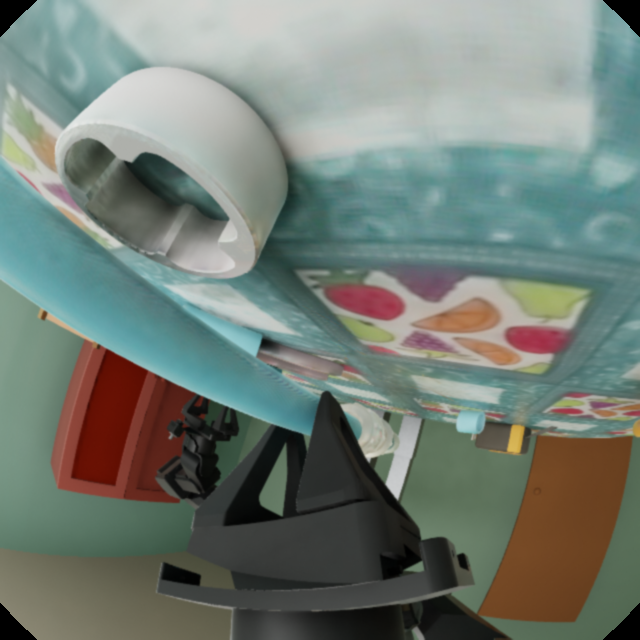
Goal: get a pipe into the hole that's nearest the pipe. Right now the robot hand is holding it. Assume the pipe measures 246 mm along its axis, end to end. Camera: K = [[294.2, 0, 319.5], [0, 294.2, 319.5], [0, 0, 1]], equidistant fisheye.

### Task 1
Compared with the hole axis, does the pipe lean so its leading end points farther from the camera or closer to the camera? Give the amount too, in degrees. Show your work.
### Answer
If it were straight, the pipe would be seen about 17° from end-on
It's seen about 24° from end-on
Its back end leans 24 - 17 = 7° farther from the camera, so its leading end points closer to the camera
Answer: closer, 7 deg
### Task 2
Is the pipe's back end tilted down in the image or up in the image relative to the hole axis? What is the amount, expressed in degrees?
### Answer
0 deg
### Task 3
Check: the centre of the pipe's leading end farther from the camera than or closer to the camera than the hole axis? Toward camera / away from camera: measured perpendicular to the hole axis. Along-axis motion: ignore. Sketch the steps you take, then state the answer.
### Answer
Leading end at x=347, y=430, hole at x=347, y=427
Gap along the axis ≈ 8.3 mm
Pushed straight in, it lands at x=351, y=432
Its miss has a component of 5.7 px closer to the camera
Scale that way ≈ 1.37 px/mm
Offset = 5.7 / 1.37 = 4.2 mm
Answer: closer
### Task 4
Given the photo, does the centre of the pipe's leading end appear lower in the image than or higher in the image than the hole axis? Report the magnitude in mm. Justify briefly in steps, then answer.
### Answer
Leading end at x=347, y=430, hole at x=347, y=427
Gap along the axis ≈ 8.3 mm
Pushed straight in, it lands at x=351, y=432
Its miss has a component of 3.3 px down in the image
Scale that way ≈ 1.43 px/mm
Offset = 3.3 / 1.43 = 2.3 mm
Answer: lower, 2.3 mm
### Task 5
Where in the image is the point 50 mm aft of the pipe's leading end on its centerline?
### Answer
x=312, y=415
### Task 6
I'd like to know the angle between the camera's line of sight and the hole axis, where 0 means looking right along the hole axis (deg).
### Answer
18 deg
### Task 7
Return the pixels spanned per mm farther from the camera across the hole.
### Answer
1.4
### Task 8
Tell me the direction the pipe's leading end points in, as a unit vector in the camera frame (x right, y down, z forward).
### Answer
[0.45, 0.48, 0.75]
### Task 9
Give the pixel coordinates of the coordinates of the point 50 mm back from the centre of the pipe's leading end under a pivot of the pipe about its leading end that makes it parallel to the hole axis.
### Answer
x=320, y=419
